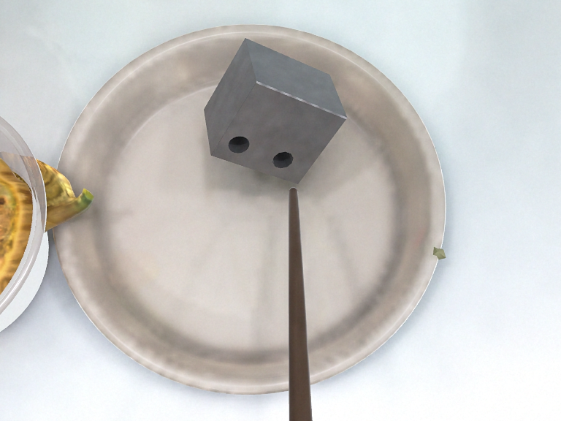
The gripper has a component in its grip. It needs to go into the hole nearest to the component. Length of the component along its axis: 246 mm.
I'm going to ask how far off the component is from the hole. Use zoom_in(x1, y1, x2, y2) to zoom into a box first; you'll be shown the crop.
zoom_in(220, 110, 370, 260)
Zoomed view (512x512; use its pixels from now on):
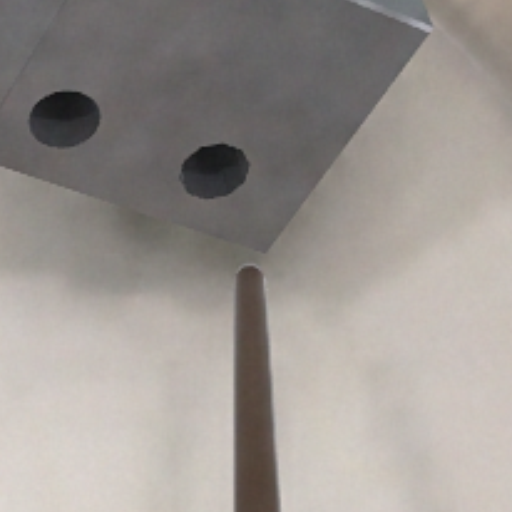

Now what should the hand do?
Swing the component's tail end 7.2° right and 12.4° to the far side, pivoting on its leading end. Then guide it straight in.
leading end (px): (249, 273)
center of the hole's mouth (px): (214, 171)
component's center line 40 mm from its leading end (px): (255, 463)
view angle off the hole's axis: 41.4°
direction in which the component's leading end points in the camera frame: [0.00, -0.56, 0.83]

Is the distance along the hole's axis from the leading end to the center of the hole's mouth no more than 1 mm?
no
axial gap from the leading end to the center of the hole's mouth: 22.3 mm
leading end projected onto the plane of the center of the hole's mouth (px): (218, 161)
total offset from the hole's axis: 1.8 mm
